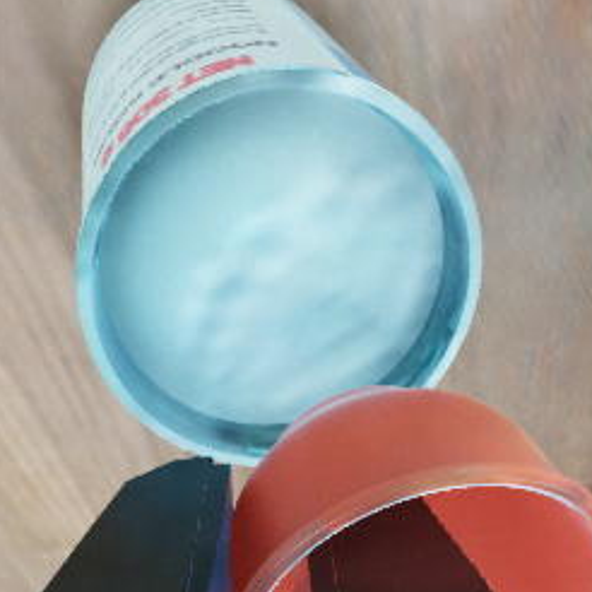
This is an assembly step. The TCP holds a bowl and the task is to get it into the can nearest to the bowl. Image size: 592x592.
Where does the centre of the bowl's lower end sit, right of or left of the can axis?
right
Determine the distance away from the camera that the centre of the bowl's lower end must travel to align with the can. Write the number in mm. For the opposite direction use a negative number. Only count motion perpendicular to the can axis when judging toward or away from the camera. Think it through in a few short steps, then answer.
Leading end at [360, 466], can at [289, 305]
Gap along the axis ≈ 27.1 mm
Pushed straight in, it lands at [320, 369]
Its miss has a component of 70.2 px away from the camera
Scale that way ≈ 5.44 px/mm
Offset = 70.2 / 5.44 = 12.9 mm
Answer: -12.9
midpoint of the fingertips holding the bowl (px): [263, 526]
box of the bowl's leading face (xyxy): [263, 379, 454, 539]
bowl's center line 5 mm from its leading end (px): [369, 488]
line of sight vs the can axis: 28 degrees
